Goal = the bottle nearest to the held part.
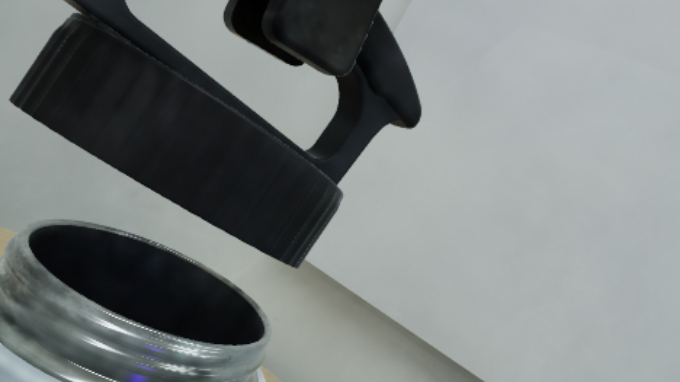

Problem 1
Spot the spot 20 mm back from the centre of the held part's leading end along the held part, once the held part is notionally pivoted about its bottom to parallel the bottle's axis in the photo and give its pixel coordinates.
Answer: (207, 114)
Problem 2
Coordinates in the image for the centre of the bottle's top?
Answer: (159, 280)
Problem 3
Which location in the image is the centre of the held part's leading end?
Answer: (165, 192)
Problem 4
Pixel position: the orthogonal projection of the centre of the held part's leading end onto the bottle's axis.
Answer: (197, 209)
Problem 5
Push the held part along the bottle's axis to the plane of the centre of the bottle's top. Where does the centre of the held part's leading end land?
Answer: (127, 265)
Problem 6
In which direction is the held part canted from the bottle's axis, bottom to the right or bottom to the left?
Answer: Left
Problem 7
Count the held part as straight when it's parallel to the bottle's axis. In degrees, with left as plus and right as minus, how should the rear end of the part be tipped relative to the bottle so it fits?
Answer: +5°
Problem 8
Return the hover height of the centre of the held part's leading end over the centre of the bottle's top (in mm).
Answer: 19.1
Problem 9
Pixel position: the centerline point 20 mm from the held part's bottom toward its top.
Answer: (214, 118)
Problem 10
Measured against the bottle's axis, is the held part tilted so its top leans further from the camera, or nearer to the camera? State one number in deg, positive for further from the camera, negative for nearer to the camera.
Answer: 10
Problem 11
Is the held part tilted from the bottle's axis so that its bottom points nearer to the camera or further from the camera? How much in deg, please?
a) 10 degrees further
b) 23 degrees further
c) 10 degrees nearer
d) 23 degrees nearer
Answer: c
